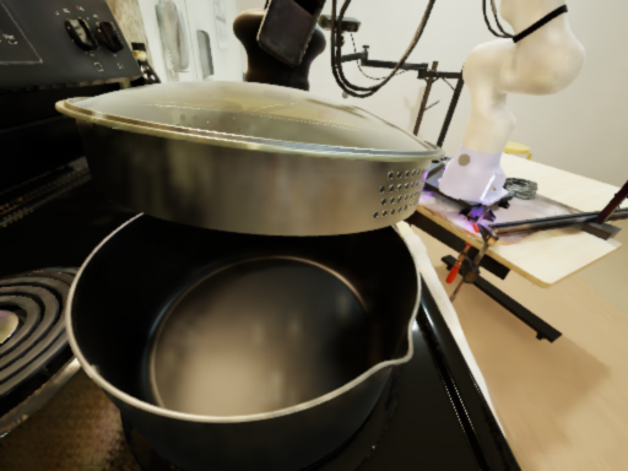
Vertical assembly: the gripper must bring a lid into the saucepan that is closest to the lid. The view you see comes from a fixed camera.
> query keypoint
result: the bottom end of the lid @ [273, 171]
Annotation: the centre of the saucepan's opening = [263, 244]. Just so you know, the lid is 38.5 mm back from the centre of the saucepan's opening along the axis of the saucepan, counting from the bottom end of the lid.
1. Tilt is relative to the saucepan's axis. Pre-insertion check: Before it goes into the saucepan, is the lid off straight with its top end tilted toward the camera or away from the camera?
Its top end is tilted 7° away from the camera.
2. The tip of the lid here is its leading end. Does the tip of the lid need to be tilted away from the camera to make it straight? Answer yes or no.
yes
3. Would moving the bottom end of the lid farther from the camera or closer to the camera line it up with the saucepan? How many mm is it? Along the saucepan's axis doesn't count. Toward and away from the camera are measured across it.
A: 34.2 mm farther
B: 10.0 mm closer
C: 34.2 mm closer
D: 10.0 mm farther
C
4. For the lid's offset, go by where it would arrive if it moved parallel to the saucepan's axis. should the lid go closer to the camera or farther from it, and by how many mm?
closer to the camera, 34.2 mm
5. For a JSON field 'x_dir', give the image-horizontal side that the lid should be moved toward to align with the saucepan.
left
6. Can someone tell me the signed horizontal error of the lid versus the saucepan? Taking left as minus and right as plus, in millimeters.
+8.2 mm
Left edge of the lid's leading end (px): [113, 157]
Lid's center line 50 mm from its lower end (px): [277, 90]
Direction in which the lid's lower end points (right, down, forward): [-0.13, 0.89, 0.44]
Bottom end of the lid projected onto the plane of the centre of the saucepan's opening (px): [274, 218]
